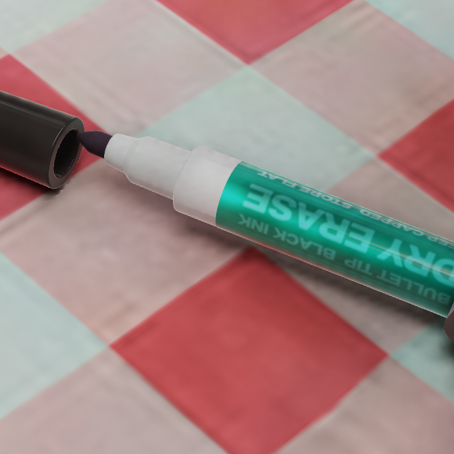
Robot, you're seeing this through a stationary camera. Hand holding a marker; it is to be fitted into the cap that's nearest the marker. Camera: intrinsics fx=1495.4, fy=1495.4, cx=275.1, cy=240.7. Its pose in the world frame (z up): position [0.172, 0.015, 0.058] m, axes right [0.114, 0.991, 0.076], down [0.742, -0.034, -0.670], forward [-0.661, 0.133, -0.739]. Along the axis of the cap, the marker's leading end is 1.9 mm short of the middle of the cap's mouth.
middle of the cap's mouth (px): [66, 153]
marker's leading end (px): [77, 135]
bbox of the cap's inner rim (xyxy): [53, 129, 79, 177]
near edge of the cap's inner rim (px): [57, 150]
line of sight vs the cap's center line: 68°
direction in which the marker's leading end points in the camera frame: [-0.91, -0.36, 0.21]
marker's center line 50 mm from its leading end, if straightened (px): [290, 216]
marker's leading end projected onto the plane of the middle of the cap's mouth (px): [69, 132]

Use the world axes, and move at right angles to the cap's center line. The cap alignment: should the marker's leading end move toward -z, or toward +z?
-z

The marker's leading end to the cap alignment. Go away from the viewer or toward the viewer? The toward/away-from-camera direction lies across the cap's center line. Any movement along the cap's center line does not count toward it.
away

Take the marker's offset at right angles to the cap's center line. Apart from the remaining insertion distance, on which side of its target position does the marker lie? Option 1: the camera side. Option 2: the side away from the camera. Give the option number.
1

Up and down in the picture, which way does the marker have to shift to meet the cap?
Down

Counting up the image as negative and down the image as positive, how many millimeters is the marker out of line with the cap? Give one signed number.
-4.5 mm

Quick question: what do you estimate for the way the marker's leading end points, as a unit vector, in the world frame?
[-0.51, -0.86, 0.02]

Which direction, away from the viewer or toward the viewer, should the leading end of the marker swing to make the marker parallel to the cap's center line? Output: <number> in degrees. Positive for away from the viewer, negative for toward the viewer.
1

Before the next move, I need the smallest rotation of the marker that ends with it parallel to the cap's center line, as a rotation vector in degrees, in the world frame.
[1, 0, 0]

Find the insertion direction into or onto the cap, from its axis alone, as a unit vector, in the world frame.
[-0.51, -0.86, 0.00]
